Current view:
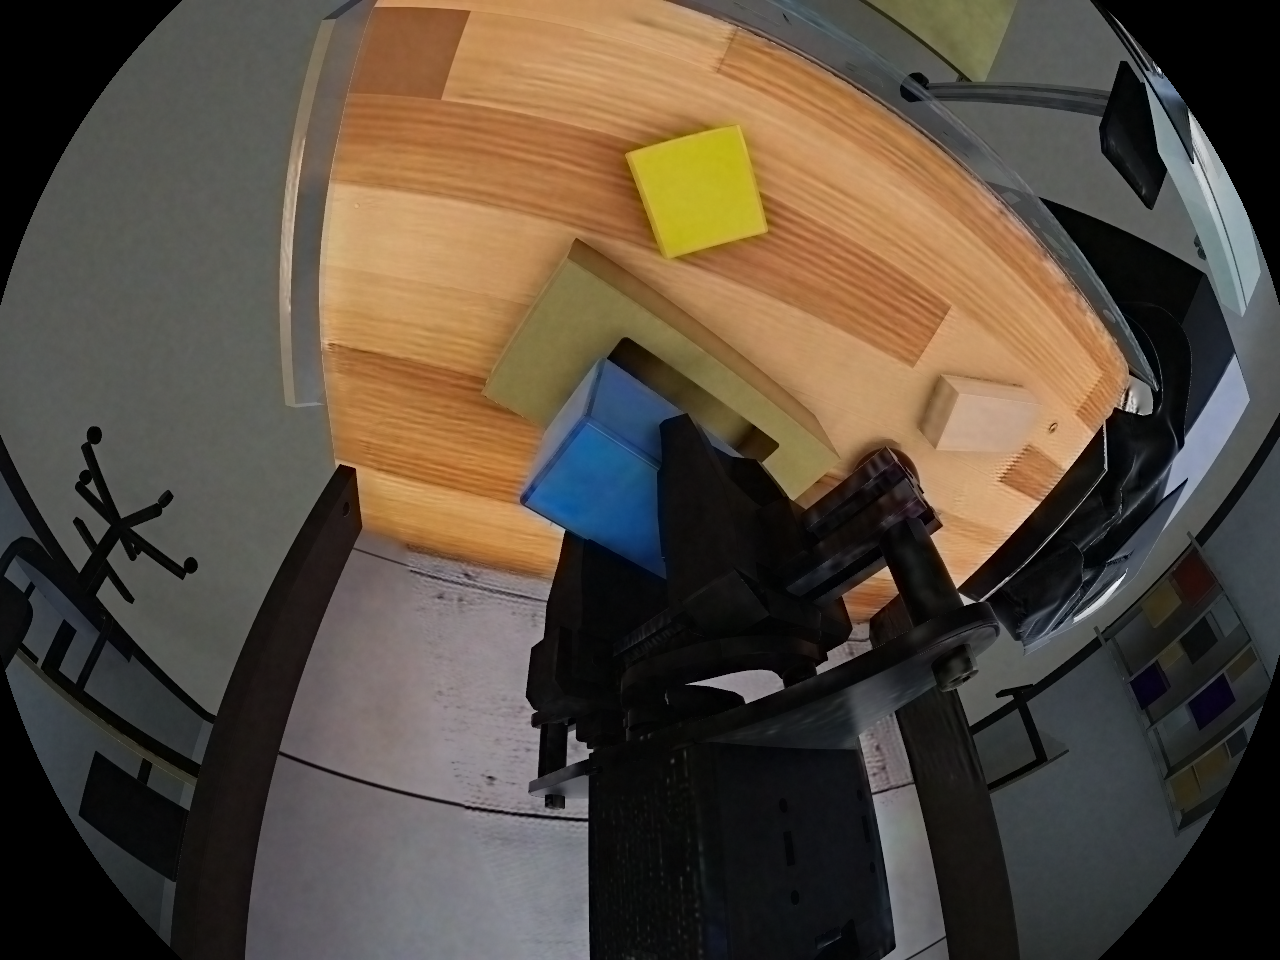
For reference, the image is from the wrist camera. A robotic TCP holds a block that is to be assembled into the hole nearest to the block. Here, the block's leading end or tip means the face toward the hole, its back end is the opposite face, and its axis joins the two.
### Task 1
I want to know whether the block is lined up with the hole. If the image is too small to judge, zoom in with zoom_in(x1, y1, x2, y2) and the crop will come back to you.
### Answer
zoom_in(380, 160, 880, 660)
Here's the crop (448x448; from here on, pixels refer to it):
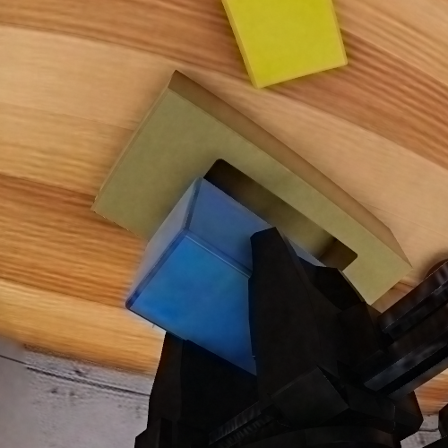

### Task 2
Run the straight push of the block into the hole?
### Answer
No. Tilt the block's back end 5 degrees right and 3 degrees away from the camera, pivoting on its leading end. Move the block 5.0 mm right and 5.9 mm away from the camera. Then push it straight in.
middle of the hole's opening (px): (267, 241)
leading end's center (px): (255, 266)
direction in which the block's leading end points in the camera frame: [0.06, -0.63, 0.77]
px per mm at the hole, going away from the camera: 2.4
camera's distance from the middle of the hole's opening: 14.1 cm

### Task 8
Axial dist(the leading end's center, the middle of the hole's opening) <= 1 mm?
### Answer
no
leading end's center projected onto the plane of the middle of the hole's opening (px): (250, 229)
